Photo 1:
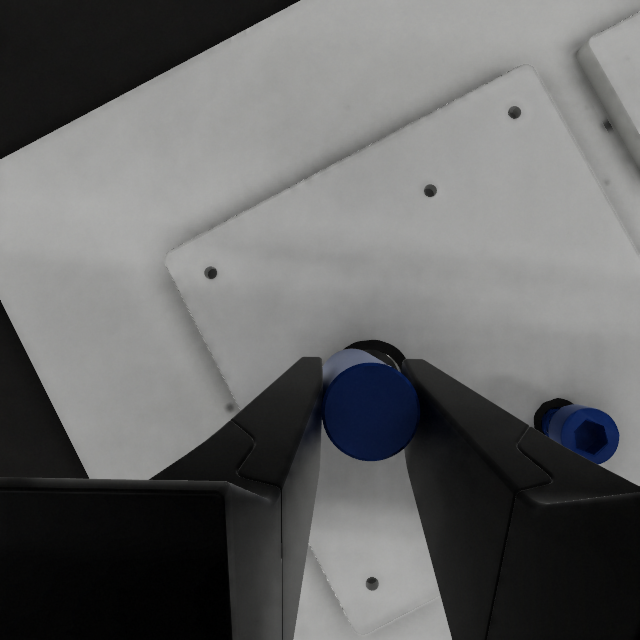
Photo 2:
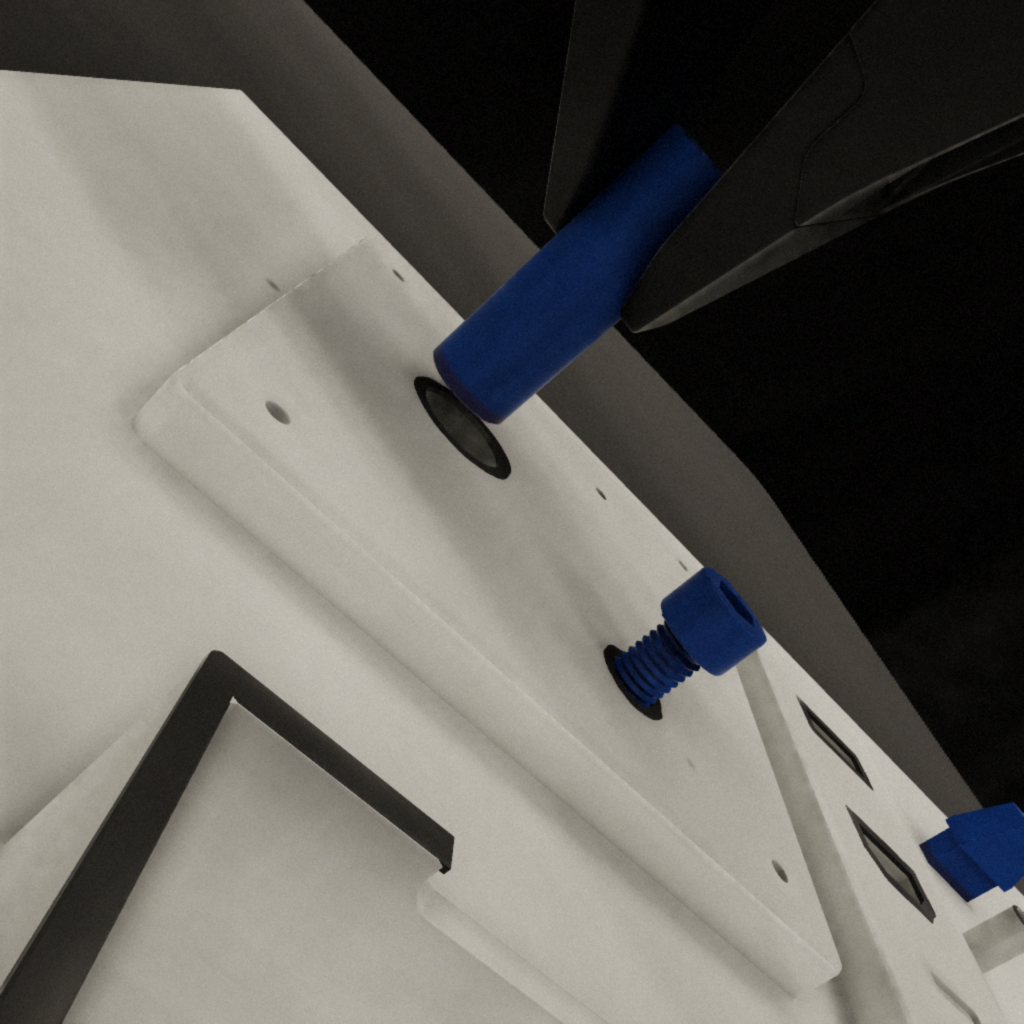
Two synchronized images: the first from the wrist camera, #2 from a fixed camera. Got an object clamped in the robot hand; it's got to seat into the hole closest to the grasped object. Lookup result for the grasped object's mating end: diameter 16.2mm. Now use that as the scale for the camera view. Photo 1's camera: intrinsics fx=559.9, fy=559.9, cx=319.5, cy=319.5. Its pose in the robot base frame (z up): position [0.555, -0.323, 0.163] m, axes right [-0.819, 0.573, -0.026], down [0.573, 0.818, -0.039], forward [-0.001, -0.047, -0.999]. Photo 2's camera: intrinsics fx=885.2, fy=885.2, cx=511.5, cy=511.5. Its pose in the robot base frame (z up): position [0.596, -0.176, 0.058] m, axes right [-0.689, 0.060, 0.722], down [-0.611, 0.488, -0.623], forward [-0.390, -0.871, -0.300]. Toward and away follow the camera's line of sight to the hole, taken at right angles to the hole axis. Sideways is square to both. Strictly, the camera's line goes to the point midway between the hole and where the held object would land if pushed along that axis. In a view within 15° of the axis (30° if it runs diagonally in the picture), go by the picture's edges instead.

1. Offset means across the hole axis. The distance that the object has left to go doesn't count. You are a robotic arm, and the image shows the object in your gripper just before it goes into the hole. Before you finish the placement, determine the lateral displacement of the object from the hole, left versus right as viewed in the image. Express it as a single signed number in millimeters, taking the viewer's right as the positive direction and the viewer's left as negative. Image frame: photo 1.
-4.9 mm
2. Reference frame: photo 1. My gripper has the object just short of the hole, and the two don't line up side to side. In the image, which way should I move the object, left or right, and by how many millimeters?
Right, 4.9 mm
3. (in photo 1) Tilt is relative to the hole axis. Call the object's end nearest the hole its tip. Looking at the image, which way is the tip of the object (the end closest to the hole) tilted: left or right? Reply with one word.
left
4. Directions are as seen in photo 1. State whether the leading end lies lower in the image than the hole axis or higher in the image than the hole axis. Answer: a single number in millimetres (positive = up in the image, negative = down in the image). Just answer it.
0.8
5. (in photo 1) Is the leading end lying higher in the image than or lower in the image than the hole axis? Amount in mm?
Higher, 0.8 mm
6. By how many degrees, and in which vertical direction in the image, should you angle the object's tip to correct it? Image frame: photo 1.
2° down
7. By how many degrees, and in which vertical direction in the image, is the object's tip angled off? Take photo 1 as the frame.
2° up
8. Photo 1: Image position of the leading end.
(351, 380)
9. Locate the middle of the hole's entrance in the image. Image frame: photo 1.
(369, 382)
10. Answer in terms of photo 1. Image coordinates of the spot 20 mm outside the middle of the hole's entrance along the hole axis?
(375, 389)
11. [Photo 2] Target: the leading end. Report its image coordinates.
(466, 387)
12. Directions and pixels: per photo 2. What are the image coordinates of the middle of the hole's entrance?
(463, 427)
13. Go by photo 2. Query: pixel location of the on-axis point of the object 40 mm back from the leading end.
(658, 215)
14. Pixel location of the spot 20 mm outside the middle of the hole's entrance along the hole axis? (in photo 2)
(553, 343)
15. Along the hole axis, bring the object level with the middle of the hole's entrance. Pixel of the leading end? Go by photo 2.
(448, 404)
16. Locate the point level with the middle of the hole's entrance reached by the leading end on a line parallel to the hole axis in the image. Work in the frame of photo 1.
(351, 379)
